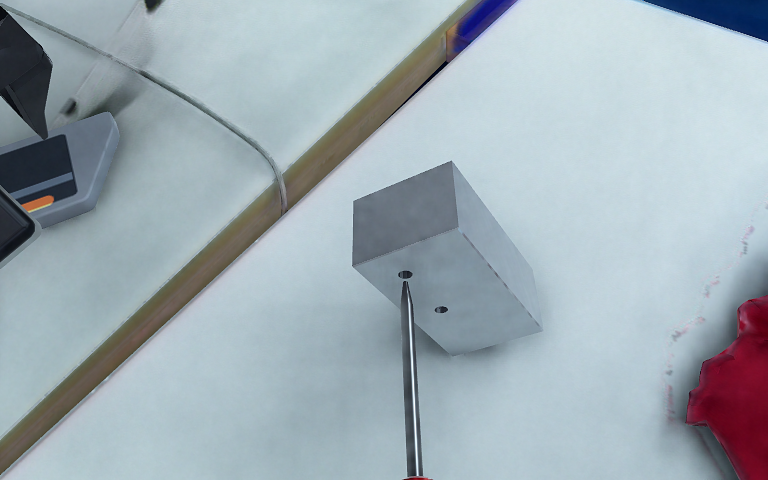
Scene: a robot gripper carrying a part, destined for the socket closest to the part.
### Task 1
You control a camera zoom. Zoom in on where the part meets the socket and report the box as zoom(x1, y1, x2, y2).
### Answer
zoom(340, 250, 460, 370)
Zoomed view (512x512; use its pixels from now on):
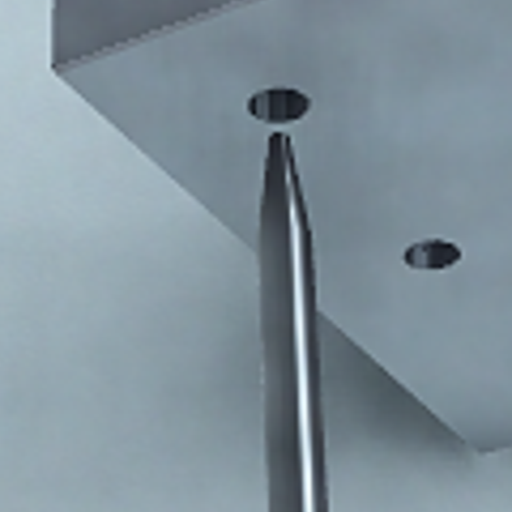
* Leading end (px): (279,138)
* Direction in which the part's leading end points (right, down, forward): [-0.02, -0.74, 0.68]
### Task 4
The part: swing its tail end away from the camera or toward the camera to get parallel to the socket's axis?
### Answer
Away
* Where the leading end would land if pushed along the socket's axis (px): (277,109)
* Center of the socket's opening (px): (278,105)
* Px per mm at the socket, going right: 11.6
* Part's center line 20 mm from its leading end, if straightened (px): (287,342)
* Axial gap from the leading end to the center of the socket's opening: 3.1 mm
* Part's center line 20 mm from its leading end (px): (288,330)
